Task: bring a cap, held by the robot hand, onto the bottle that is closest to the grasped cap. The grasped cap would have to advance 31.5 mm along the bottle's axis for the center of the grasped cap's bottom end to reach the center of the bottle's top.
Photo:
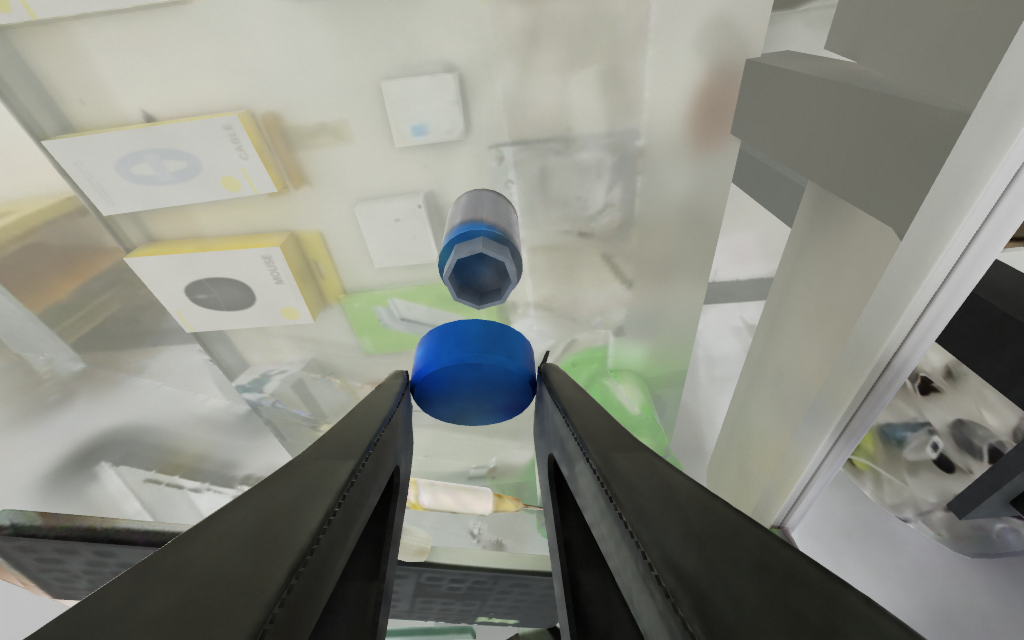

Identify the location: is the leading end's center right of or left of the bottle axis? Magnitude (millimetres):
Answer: 0 mm
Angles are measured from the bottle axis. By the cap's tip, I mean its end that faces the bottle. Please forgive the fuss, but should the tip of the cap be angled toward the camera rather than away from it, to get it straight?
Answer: No
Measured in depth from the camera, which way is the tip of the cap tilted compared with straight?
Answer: Toward the camera
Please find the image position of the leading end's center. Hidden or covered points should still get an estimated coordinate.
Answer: (475, 358)
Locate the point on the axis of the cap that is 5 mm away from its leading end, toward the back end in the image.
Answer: (474, 377)
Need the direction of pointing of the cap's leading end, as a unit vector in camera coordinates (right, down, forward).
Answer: [-0.04, -0.74, 0.67]
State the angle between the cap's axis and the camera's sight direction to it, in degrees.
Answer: 53
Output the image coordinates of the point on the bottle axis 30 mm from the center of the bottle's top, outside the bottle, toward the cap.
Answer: (475, 354)
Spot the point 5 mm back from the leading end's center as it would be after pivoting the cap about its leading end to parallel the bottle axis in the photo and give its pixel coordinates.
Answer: (474, 375)
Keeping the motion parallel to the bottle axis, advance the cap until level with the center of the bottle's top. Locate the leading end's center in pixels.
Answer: (479, 279)
